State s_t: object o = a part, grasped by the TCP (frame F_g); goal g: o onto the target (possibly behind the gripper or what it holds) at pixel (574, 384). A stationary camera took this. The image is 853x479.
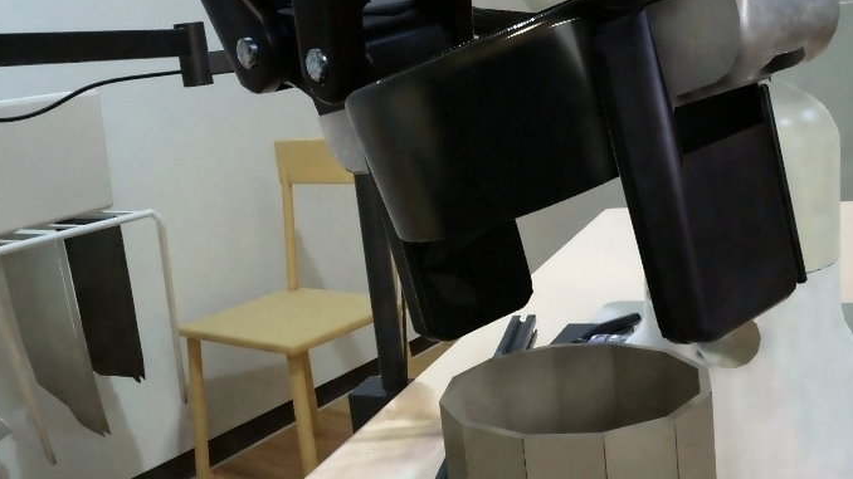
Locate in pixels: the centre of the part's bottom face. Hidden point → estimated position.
[548, 179]
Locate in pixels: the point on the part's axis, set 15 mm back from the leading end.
[511, 74]
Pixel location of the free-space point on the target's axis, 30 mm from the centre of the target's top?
[556, 180]
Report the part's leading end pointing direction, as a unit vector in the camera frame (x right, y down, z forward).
[0.36, 0.90, 0.24]
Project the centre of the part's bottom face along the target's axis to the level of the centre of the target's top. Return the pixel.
[567, 388]
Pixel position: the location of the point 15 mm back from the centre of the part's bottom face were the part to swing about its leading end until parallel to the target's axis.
[538, 67]
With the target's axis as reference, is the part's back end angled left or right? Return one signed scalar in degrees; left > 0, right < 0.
14
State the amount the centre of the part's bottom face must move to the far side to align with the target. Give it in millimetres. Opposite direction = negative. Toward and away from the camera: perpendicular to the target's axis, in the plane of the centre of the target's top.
2
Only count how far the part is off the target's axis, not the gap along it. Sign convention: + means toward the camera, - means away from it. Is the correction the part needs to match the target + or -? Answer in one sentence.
The correction is -.
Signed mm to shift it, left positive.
-1 mm
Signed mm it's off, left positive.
1 mm
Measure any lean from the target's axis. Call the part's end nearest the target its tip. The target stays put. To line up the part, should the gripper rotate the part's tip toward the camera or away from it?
Rotate the tip 3° toward the camera.
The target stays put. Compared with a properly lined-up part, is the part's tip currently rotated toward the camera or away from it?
The tip is rotated 3° away from the camera.
